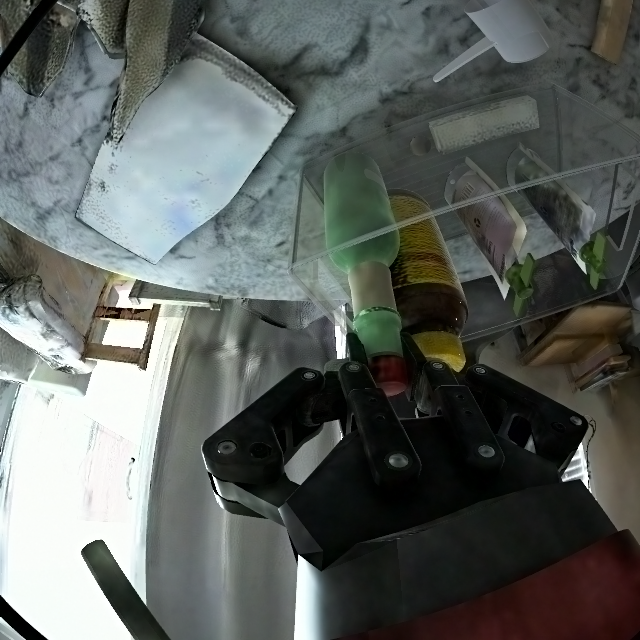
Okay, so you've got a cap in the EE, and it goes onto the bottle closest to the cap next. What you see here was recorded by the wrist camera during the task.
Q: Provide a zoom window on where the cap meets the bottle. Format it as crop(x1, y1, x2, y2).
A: crop(330, 300, 430, 400)
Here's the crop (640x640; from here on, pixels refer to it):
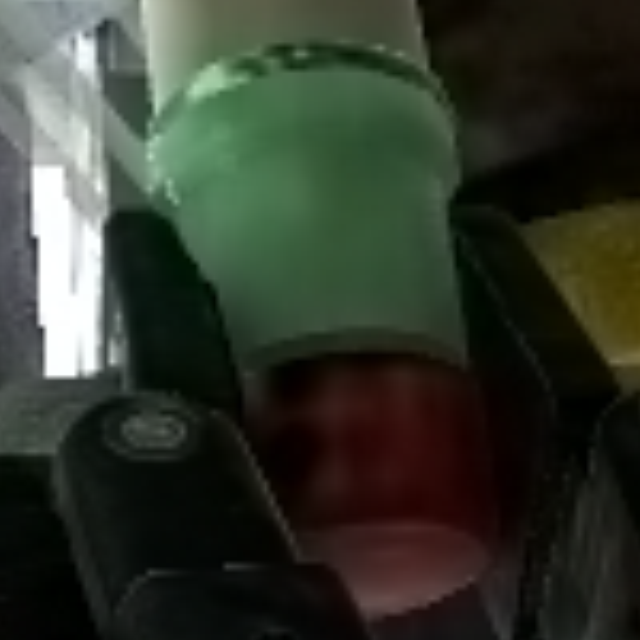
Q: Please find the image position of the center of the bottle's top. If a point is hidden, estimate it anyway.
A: (333, 396)
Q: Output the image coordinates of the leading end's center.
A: (332, 417)
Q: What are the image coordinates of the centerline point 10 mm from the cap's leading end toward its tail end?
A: (347, 534)
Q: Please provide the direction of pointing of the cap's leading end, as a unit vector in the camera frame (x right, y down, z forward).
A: [-0.02, -0.83, 0.56]
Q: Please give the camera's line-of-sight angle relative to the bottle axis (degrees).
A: 64°
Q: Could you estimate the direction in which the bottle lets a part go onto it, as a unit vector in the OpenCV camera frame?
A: [-0.01, -0.82, 0.57]
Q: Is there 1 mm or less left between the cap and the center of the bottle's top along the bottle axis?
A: Yes
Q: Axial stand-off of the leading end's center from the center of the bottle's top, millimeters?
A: 0.6 mm
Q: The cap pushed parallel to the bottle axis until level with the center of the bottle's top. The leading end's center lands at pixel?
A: (332, 410)
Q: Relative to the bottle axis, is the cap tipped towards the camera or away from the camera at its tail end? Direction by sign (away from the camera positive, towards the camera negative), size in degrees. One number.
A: +1
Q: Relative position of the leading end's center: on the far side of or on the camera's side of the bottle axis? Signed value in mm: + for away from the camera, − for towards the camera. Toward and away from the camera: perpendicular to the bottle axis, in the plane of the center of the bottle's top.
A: +2.4
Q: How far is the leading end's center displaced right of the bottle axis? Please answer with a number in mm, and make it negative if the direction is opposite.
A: -0.2
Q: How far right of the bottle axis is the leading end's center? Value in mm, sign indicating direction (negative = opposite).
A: -0.2
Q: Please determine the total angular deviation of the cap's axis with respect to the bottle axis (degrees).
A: 1°
